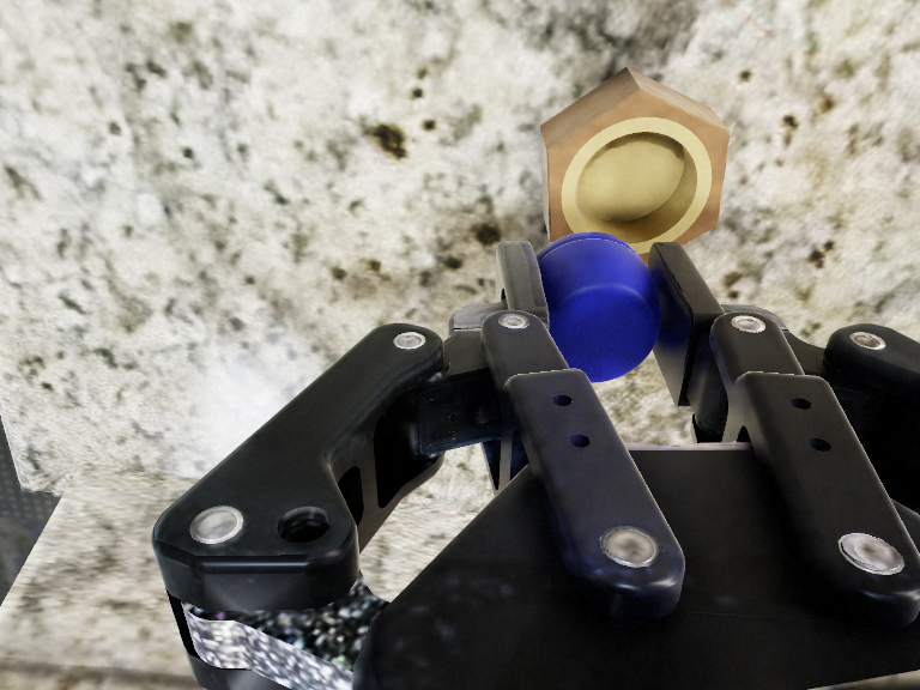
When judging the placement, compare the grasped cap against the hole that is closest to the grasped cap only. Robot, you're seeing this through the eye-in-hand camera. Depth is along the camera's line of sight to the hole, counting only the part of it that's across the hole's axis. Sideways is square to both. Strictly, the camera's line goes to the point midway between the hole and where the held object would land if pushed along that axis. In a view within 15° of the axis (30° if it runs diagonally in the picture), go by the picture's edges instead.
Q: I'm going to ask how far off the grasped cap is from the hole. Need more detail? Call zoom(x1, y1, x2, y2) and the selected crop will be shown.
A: zoom(360, 0, 850, 490)
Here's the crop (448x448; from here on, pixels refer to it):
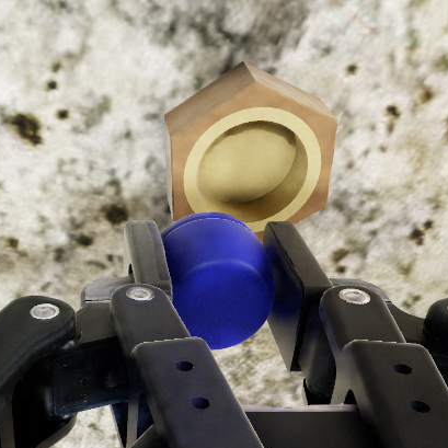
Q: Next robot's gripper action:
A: Swing the grasped cap's rear end 4° further from the camera, pivoting on its leading end. Shift the grasped cap 21 mm to the right and 2 mm nearer to the camera. Then slide it straight in.
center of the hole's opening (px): [251, 174]
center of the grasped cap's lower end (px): [203, 261]
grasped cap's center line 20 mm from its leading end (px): [215, 300]
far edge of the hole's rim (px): [266, 218]
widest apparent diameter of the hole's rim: 116 px
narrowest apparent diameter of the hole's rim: 97 px
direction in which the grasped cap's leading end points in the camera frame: [-0.01, -0.55, 0.84]
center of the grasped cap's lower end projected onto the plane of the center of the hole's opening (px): [188, 206]
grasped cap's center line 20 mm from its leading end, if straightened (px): [215, 306]
